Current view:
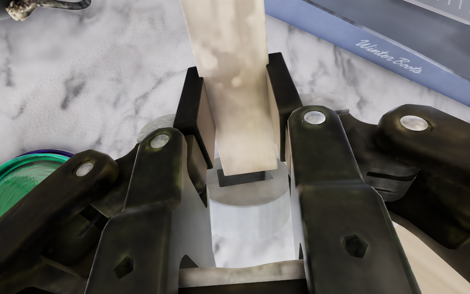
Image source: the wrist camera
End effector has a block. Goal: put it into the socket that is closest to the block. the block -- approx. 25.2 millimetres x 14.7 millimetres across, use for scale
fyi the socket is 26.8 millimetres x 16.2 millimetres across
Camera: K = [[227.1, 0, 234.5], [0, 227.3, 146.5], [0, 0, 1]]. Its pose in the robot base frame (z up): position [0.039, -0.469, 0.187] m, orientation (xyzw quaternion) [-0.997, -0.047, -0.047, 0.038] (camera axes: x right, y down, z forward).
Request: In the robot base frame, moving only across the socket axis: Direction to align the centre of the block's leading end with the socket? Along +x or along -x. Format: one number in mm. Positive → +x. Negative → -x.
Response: -3

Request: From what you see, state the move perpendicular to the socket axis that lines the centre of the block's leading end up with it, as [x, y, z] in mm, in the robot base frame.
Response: [-3.2, 0.3, -1.8]

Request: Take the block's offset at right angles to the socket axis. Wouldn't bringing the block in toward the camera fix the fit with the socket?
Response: No

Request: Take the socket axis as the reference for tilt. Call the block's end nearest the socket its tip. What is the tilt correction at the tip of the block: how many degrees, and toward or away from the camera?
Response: 7° toward the camera

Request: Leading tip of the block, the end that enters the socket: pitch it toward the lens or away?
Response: Toward the lens

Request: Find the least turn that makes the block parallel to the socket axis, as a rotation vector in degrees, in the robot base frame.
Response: [-6, 2, -5]

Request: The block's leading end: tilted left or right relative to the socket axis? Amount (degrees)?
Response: 5 degrees right

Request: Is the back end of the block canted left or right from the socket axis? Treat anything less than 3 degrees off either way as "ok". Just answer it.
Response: left

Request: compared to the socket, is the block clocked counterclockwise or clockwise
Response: clockwise
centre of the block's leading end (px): (249, 163)
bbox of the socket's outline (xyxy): [216, 162, 273, 187]
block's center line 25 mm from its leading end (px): (242, 118)
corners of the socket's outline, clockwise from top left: (216, 169), (264, 162), (273, 178), (219, 187)
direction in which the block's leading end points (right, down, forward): [0.17, 0.82, 0.55]
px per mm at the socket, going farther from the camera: 1.1
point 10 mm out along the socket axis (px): (242, 157)
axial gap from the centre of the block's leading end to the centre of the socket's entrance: 7 mm
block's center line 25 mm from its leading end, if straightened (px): (247, 115)
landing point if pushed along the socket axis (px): (250, 175)
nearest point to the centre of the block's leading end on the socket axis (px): (243, 162)
